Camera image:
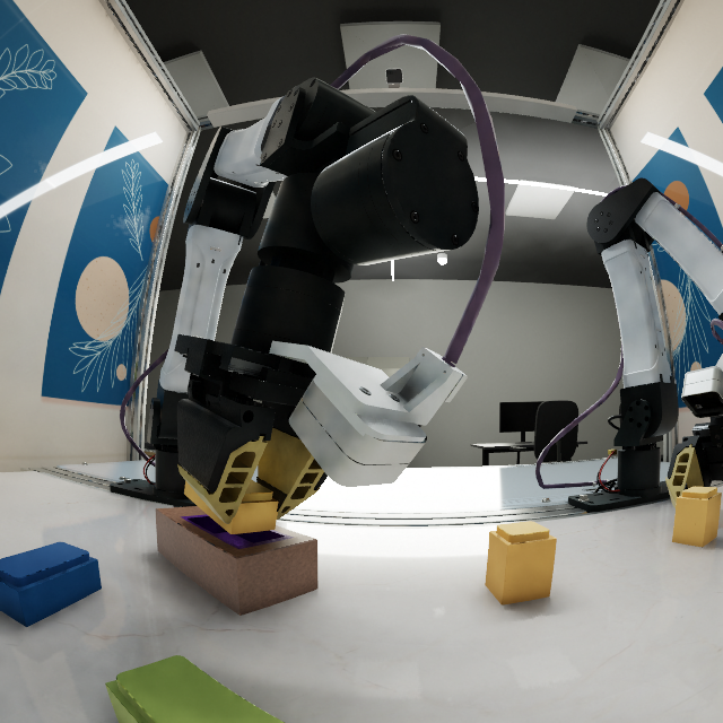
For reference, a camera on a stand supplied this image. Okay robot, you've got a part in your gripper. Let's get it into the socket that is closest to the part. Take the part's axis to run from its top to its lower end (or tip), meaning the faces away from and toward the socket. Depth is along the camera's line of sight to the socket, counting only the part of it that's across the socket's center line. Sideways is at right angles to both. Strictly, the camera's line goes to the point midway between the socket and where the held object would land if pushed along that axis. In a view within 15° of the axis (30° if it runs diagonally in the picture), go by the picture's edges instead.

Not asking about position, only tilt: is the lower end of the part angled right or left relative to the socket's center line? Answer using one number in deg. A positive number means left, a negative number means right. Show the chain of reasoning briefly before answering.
Lower end at (226, 511)
10 mm back along its center line: (228, 497)
If it were straight, that would be at (225, 496)
The difference has a component of 2.2 px right
At about 1.55 px/mm, that's 2.2 / 1.55 = 1.4 mm
Its top leans asin(1.4 / 10) = 8° that way, so its lower end points left
Answer: 8
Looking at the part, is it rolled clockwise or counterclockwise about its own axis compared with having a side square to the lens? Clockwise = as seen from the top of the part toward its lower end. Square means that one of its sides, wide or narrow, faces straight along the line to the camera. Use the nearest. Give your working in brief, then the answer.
Across its lower end, its midline runs from (204, 512) to (246, 510)
Square to the camera, that would run from (201, 507) to (250, 515)
So it's rolled about 33° counterclockwise
Answer: Counterclockwise
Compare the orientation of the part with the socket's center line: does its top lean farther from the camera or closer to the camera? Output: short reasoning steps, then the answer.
If it were straight, the part would be seen about 76° from end-on
It's seen about 69° from end-on
Its top leans 76 - 69 = 7° closer to the camera, so its lower end points farther from the camera
Answer: Closer
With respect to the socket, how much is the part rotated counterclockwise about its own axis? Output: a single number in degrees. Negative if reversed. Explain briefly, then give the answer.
Across its lower end, its midline runs from (204, 512) to (246, 510)
Matched to the socket, that would run from (204, 512) to (246, 510)
So it's rolled about 0°
Answer: 0
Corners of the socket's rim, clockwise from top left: (186, 518), (228, 514), (286, 536), (237, 546)
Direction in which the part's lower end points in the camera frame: [-0.19, 0.98, -0.11]
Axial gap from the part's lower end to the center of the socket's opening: 12.2 mm
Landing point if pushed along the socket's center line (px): (226, 529)
